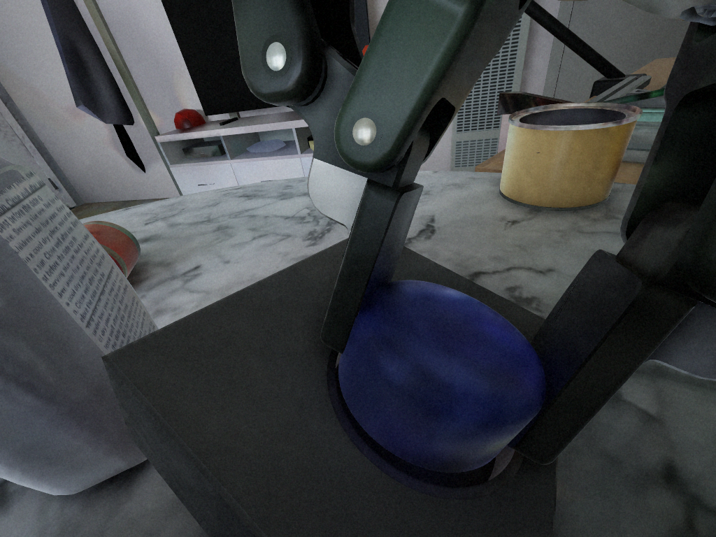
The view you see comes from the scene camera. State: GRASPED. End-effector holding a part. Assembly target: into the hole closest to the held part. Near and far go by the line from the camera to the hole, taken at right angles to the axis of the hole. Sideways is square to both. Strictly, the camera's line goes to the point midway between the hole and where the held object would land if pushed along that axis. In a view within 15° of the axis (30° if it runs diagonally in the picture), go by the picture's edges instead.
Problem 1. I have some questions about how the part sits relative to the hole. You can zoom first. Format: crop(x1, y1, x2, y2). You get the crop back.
crop(230, 177, 590, 537)
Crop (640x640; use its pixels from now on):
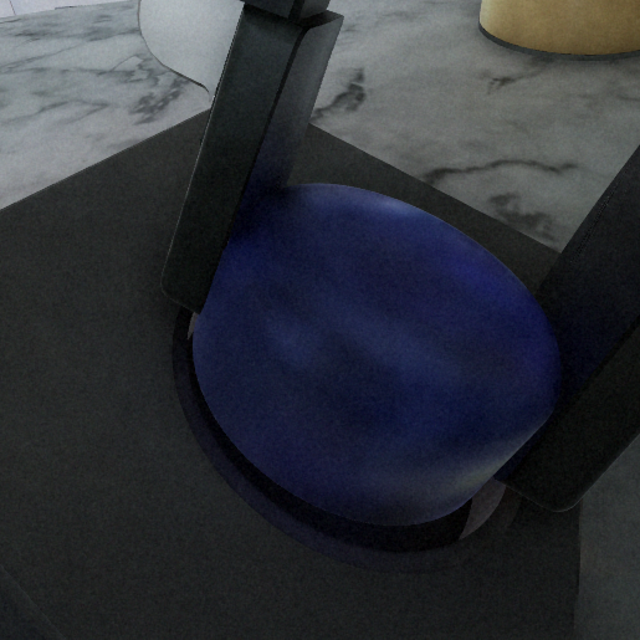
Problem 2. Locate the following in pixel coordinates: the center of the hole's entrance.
(348, 363)
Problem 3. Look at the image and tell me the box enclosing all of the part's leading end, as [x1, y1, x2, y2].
[192, 264, 490, 527]
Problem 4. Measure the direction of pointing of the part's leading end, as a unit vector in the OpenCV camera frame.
[-0.25, 0.85, 0.47]
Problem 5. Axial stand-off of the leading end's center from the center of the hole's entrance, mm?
3 mm
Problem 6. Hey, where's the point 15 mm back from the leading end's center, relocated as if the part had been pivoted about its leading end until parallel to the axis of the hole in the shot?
(386, 284)
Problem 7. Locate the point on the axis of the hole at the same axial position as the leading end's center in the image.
(356, 350)
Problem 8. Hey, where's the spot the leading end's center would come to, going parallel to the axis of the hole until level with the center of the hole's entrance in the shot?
(332, 379)
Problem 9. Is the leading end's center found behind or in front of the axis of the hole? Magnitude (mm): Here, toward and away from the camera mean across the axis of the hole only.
In front, 4 mm
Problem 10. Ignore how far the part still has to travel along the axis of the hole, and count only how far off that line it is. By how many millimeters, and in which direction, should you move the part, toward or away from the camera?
4 mm away from the camera
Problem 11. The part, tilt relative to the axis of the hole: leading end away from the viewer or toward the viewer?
Toward
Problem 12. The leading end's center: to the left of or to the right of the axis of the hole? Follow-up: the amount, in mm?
Left, 1 mm
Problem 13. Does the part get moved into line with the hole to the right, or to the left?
right
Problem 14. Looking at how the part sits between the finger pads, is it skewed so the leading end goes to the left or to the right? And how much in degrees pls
0°
